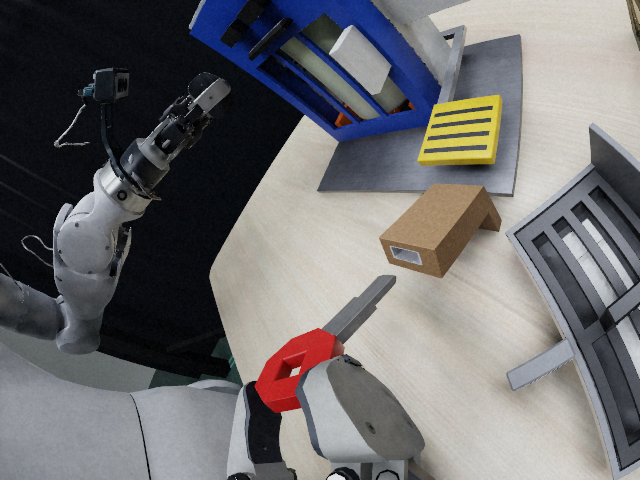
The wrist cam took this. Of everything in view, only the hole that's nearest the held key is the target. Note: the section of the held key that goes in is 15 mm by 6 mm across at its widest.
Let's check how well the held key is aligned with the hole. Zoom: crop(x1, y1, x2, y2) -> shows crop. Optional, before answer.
crop(290, 200, 420, 330)
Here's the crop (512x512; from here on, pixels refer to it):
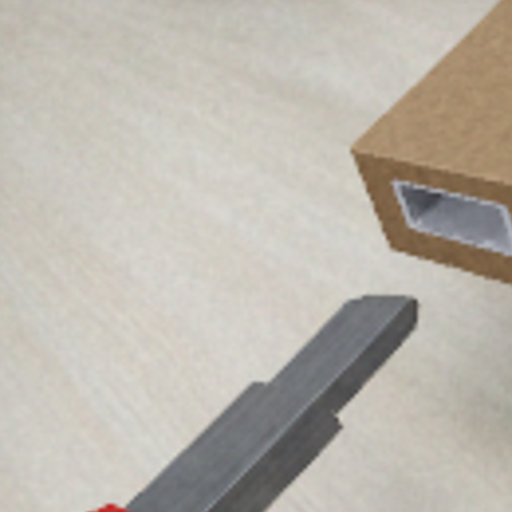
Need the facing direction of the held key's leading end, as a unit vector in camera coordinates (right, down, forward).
[0.71, -0.60, 0.37]
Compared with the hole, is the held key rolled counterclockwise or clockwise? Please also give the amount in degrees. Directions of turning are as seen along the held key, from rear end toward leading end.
Counterclockwise, 16°
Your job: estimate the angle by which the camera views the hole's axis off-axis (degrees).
58°
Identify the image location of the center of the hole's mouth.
(455, 217)
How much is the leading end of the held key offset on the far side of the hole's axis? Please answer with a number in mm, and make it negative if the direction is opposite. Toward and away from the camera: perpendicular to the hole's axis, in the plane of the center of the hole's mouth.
+15
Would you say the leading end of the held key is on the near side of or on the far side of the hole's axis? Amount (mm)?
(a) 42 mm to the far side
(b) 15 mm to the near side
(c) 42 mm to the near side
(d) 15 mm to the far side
d
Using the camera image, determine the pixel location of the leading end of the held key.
(394, 298)
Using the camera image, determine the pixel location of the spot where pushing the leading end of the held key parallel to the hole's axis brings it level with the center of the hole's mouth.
(422, 269)
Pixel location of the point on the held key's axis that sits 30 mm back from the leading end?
(241, 461)
